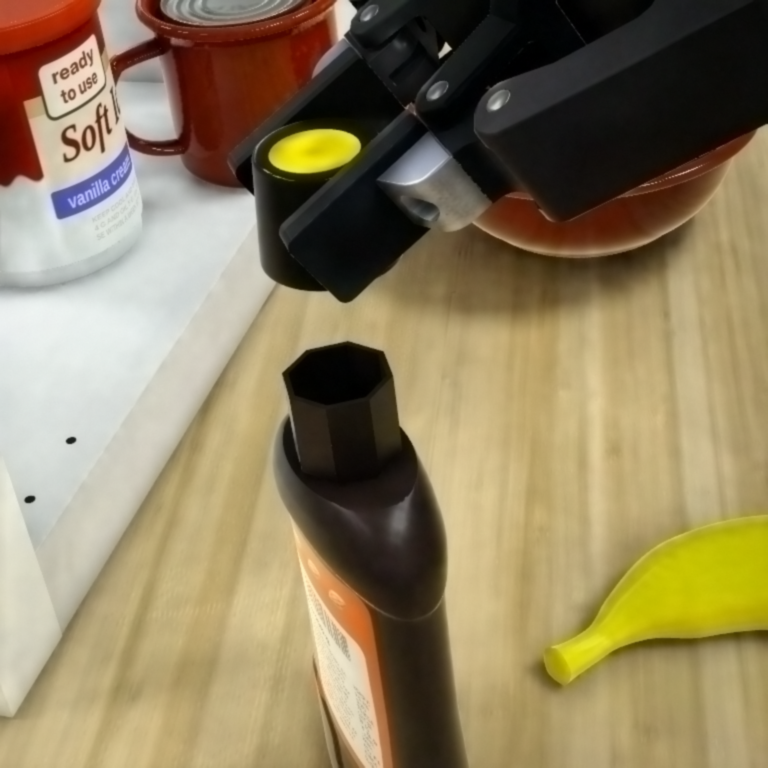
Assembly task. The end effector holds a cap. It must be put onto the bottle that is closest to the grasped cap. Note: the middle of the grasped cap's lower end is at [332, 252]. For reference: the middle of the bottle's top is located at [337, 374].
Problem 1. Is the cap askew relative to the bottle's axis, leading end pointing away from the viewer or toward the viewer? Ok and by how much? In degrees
1 degree toward
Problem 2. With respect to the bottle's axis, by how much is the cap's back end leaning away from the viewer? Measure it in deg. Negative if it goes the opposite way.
1
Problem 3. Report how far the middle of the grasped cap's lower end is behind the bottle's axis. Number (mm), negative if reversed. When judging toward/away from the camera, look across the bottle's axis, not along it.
1
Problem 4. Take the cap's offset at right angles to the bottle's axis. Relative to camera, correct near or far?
Near
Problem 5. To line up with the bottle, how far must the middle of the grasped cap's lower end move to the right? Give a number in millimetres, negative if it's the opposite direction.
-3
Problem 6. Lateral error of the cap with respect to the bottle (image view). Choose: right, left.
Right
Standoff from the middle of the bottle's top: 32 mm
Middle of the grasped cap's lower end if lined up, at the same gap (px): [319, 257]
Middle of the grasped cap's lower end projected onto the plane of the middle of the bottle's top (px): [349, 369]
